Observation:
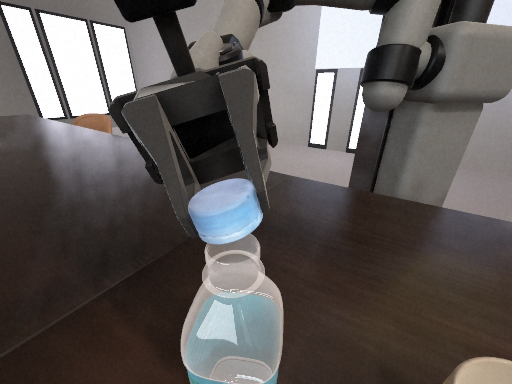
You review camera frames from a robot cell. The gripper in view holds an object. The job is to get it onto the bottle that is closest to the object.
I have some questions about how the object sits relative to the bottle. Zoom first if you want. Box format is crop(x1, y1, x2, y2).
crop(160, 180, 290, 310)
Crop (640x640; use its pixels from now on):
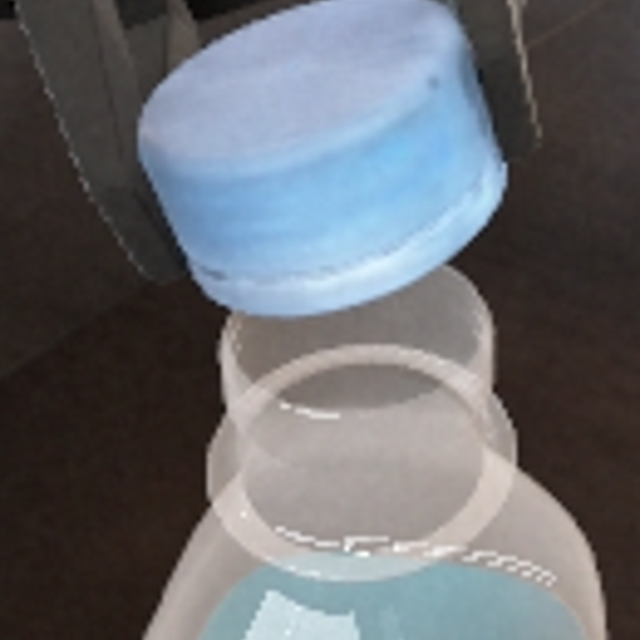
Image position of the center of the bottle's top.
(357, 324)
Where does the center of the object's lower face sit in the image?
(351, 208)
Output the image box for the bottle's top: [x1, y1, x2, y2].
[220, 245, 493, 421]
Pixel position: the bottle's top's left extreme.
(218, 334)
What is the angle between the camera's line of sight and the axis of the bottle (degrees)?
51.3
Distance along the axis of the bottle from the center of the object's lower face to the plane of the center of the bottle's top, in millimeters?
13 mm
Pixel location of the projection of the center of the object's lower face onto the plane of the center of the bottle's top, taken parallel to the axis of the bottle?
(356, 320)
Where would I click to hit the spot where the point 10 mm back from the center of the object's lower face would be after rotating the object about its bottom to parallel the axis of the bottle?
(346, 114)
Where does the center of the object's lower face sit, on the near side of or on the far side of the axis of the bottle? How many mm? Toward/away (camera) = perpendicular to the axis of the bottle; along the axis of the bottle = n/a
1 mm to the far side
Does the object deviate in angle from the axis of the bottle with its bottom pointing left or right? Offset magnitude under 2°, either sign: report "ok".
right
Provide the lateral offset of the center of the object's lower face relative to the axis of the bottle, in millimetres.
1
